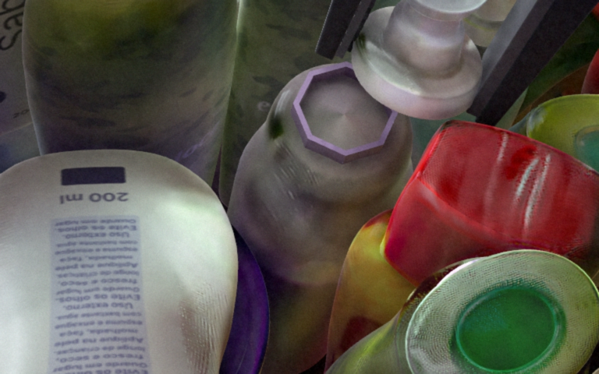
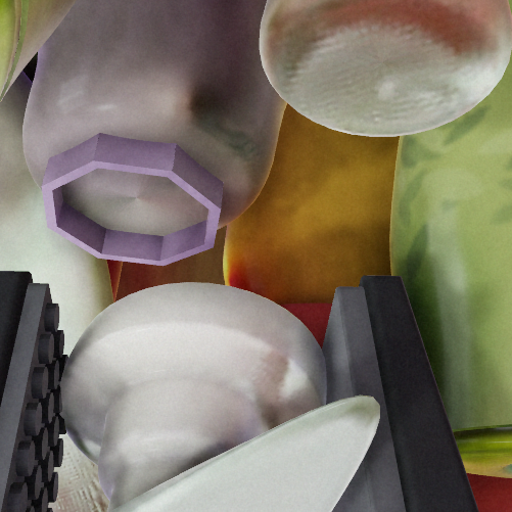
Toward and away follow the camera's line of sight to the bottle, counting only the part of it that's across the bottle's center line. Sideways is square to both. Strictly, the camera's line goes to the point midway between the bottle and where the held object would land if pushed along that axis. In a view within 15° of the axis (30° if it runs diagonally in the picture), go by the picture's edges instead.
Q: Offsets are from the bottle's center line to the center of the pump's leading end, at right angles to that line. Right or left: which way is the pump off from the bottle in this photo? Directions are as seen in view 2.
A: It's off to the right.
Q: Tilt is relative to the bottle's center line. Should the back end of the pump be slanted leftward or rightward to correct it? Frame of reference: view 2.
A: It should be slanted rightward.
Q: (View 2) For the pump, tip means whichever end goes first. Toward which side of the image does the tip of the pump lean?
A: Right
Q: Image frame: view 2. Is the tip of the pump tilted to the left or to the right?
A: The tip is tilted to the right.
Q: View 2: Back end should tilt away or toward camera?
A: away
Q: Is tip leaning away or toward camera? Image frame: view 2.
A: away
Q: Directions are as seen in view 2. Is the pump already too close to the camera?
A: Yes
